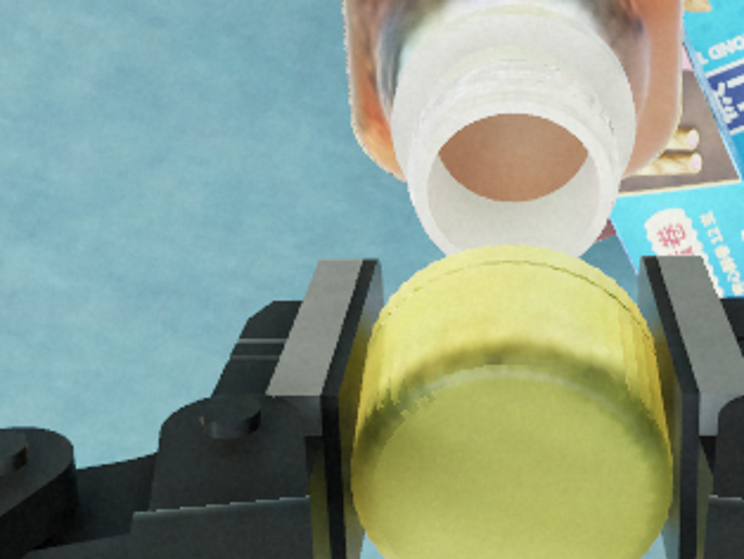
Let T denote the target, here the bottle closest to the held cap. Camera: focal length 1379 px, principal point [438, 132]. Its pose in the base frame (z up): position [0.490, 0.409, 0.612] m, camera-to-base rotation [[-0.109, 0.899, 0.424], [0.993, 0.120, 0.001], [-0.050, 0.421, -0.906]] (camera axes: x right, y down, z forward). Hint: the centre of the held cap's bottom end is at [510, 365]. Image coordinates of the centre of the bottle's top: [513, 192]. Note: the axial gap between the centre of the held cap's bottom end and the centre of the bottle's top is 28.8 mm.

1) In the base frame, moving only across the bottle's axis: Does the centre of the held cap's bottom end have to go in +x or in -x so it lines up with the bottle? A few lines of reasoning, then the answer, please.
Move right ≈ 0.3 mm, along [-0.13, 0.99, 0.00]
Move away from the camera ≈ -6.0 mm, along [0.99, 0.13, 0.00]
x: 0.3 × -0.13 + -6.0 × 0.99 = -6.0 mm
Answer: -x
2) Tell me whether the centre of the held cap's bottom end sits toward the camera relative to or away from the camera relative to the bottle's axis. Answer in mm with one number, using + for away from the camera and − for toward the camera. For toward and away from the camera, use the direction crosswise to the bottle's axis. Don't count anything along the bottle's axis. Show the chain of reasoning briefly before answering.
Leading end at [510, 365], bottle at [513, 192]
Gap along the axis ≈ 28.8 mm
Pushed straight on, it lands at [511, 234]
Its miss has a component of 42.6 px away from the camera
Scale that way ≈ 7.04 px/mm
Offset = 42.6 / 7.04 = 6.1 mm
Answer: 6.1
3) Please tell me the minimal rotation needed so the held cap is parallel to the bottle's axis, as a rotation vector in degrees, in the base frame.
[0, 0, 0]
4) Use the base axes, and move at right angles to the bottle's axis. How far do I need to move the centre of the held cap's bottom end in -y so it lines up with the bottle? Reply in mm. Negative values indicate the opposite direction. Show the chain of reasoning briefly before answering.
Move right ≈ 0.3 mm, along [-0.13, 0.99, 0.00]
Move away from the camera ≈ -6.0 mm, along [0.99, 0.13, 0.00]
y: 0.3 × 0.99 + -6.0 × 0.13 = -0.5 mm
Answer: 0.5
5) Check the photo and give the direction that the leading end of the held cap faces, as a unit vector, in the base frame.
[0.00, -0.01, -1.00]
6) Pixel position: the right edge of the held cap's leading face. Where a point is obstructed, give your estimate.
[655, 366]
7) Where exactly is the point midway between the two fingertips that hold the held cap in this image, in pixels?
[510, 358]
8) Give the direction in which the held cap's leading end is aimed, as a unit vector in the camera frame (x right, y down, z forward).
[0.04, -0.42, 0.90]
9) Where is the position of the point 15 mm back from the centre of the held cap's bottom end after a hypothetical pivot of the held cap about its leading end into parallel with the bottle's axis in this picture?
[510, 453]
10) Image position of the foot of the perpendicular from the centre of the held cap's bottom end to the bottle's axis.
[513, 317]
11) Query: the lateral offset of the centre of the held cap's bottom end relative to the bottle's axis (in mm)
6.1
